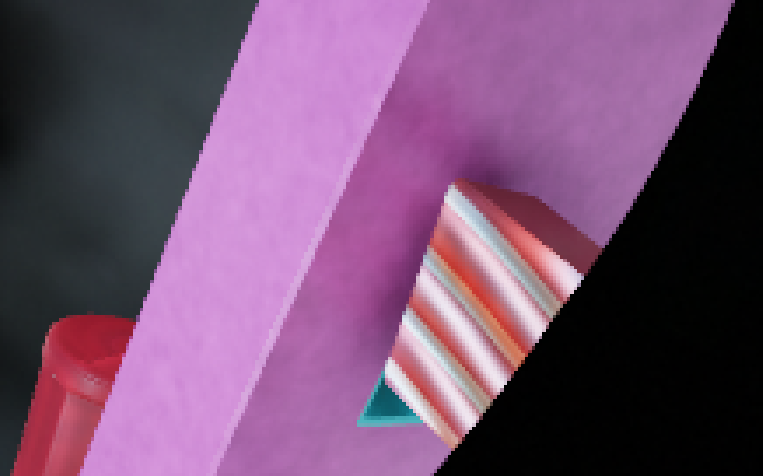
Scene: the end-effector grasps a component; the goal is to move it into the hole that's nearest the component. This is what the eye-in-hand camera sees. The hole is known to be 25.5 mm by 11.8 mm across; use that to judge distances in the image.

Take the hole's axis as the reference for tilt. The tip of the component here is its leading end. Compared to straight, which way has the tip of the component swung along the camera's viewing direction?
Away from the camera
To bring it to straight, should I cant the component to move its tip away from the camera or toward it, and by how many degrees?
Tip toward the camera, 9°
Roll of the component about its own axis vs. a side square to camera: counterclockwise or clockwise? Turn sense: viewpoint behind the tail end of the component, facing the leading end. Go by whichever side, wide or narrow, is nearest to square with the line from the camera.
counterclockwise
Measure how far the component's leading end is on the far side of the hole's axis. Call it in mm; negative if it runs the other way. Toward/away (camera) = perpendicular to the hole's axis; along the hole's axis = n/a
-8.9
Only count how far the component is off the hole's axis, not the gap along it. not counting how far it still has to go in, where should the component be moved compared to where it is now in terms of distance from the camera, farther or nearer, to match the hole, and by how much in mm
farther, 8.9 mm
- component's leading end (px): [455, 286]
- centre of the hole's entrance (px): [445, 335]
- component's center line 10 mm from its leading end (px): [508, 333]
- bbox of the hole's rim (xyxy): [362, 239, 527, 418]
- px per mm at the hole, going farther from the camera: 5.2
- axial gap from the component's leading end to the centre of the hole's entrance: 2.5 mm
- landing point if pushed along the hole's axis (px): [441, 272]
